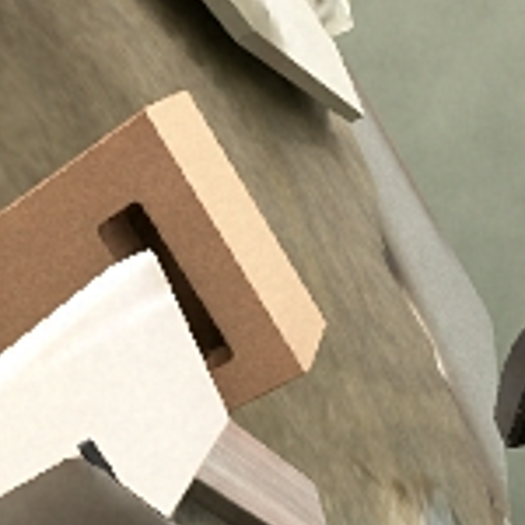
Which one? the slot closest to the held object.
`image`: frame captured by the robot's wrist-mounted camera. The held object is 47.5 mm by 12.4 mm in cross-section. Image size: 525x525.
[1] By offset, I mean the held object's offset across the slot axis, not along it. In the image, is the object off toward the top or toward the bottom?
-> Bottom
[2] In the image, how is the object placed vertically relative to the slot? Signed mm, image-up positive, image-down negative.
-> -6 mm
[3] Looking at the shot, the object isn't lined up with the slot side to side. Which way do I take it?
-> Left
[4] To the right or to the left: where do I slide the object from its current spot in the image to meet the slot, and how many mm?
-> To the left, 8 mm
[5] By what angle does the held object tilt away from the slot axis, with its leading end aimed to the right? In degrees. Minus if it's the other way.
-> 3
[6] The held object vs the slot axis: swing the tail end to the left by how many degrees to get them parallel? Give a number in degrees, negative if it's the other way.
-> -3
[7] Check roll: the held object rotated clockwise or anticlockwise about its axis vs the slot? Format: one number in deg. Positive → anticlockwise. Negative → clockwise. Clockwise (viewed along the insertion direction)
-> -8
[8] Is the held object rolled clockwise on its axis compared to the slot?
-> yes
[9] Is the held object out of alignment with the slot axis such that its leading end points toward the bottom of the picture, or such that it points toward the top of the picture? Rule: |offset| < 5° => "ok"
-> ok
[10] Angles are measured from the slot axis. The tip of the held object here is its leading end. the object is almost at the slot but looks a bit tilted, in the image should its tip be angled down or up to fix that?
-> its tip should be angled down.
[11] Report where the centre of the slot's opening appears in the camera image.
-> (165, 292)
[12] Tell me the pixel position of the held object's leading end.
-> (170, 345)
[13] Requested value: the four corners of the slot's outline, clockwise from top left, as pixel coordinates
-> (93, 227), (137, 198), (236, 357), (191, 381)
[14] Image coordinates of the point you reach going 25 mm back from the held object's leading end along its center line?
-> (138, 382)
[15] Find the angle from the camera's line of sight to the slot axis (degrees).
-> 21°
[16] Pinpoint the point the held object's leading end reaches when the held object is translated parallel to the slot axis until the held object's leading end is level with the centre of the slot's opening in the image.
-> (193, 316)
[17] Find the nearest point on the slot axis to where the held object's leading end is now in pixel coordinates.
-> (140, 320)
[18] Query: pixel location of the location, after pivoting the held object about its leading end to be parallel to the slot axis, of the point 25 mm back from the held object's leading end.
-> (144, 380)
